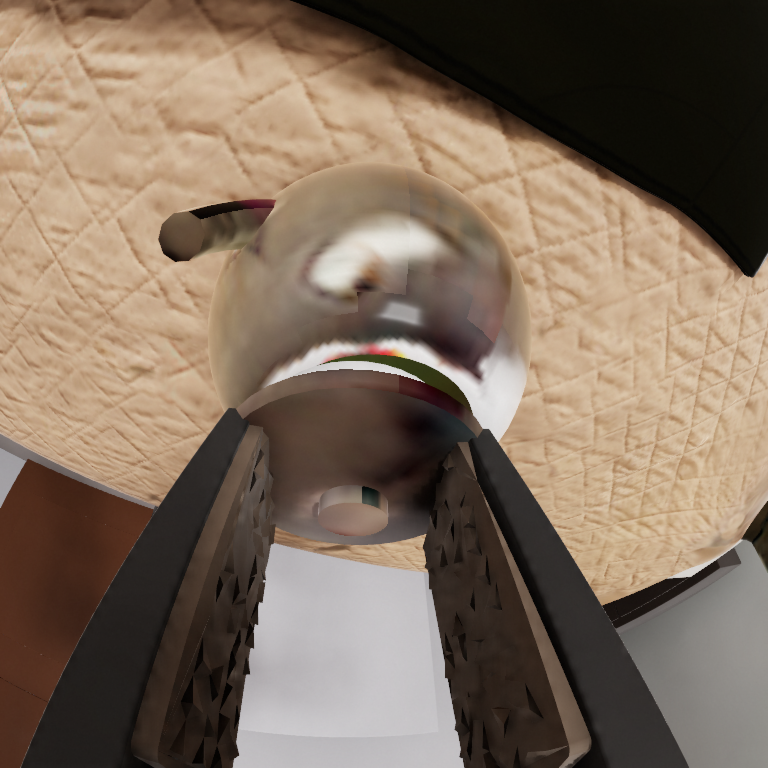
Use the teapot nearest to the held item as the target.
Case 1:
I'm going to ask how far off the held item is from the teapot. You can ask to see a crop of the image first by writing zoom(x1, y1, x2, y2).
zoom(120, 210, 530, 620)
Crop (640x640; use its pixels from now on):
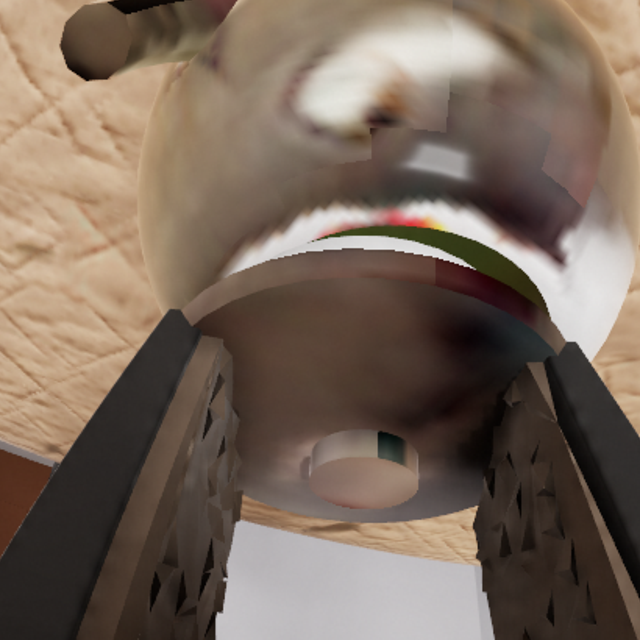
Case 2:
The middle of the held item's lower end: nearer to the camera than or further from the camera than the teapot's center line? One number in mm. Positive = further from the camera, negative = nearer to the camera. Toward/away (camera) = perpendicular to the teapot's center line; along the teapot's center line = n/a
-2.2
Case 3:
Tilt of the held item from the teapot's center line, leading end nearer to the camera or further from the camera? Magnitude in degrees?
1° nearer
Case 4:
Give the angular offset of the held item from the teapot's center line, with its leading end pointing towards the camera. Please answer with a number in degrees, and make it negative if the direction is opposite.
+1
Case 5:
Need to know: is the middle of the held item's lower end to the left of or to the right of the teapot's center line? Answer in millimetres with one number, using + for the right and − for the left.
-3.0
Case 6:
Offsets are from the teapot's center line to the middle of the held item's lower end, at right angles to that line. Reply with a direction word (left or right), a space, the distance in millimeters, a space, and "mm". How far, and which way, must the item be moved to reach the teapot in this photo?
right 3.0 mm
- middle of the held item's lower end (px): [367, 355]
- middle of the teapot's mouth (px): [392, 357]
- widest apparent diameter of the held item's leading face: 296 px
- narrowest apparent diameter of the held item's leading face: 201 px
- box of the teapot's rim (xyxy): [231, 225, 551, 447]
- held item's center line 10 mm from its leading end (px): [365, 424]
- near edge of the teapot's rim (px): [395, 223]
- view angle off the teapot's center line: 48°
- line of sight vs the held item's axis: 49°
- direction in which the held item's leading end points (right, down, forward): [-0.02, -0.65, 0.76]
